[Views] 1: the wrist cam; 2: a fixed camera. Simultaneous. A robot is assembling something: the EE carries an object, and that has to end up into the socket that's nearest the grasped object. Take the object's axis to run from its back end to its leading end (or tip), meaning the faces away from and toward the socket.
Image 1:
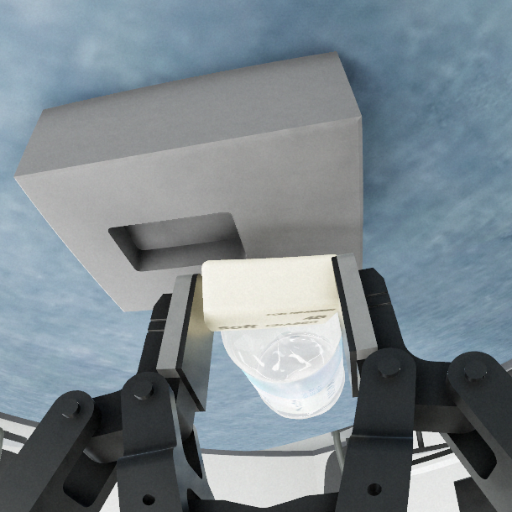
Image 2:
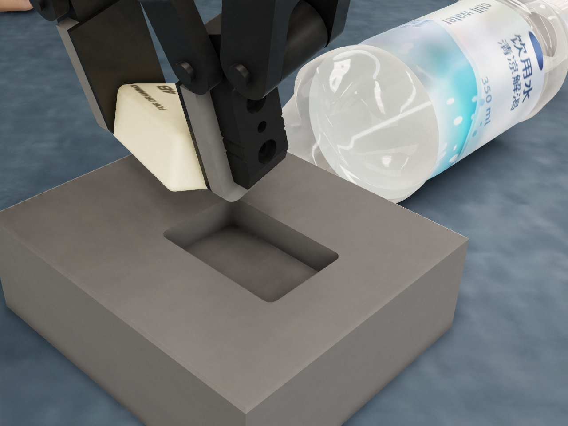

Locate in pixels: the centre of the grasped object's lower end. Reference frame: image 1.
[267, 270]
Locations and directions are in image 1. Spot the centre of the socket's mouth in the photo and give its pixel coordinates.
[178, 245]
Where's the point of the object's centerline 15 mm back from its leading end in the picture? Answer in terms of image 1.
[272, 317]
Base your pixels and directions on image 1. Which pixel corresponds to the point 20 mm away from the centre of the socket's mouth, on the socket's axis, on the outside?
[176, 297]
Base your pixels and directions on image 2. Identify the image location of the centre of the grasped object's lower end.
[179, 160]
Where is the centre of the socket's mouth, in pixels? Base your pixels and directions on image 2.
[249, 244]
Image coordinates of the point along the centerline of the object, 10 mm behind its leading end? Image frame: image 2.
[184, 126]
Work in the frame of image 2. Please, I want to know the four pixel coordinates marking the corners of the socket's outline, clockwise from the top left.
[159, 233], [232, 195], [342, 255], [270, 304]
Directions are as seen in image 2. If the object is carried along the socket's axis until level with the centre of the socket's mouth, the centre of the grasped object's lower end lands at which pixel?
[182, 201]
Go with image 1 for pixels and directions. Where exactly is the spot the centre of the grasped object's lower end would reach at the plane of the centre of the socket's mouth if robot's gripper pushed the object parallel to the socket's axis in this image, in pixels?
[264, 235]
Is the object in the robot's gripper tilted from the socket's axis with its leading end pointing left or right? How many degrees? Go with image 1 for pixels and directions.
Left, 2°
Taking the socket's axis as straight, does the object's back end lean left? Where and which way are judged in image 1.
No
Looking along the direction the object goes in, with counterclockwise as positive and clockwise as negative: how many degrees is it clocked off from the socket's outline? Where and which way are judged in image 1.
-15°
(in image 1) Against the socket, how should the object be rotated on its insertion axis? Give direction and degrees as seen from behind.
Anticlockwise 15°
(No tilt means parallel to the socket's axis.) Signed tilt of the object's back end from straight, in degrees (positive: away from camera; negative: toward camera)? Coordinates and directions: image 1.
+12°
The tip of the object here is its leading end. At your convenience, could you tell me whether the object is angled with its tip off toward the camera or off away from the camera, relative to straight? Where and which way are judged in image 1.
Toward
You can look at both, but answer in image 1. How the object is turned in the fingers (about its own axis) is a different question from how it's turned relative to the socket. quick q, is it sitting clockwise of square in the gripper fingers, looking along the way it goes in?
yes
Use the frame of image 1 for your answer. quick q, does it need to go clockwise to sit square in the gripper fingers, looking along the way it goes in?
no
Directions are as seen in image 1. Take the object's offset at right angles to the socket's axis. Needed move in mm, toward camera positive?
-5 mm
